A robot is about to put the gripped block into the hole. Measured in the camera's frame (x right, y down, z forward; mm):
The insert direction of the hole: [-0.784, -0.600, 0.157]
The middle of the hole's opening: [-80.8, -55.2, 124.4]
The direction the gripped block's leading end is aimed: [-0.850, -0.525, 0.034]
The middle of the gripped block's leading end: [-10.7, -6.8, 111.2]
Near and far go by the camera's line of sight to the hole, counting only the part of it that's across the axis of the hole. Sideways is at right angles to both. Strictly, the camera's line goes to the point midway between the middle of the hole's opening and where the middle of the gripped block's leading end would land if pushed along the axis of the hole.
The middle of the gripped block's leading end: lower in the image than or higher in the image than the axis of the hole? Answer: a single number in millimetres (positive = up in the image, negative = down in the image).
4.2
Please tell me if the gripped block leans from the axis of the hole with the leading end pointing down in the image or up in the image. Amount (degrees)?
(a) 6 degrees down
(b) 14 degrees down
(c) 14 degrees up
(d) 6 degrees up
a
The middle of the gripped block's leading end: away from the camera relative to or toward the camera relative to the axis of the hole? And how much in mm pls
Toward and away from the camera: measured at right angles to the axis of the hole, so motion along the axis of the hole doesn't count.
away, 0.2 mm
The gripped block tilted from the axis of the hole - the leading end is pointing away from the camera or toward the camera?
toward
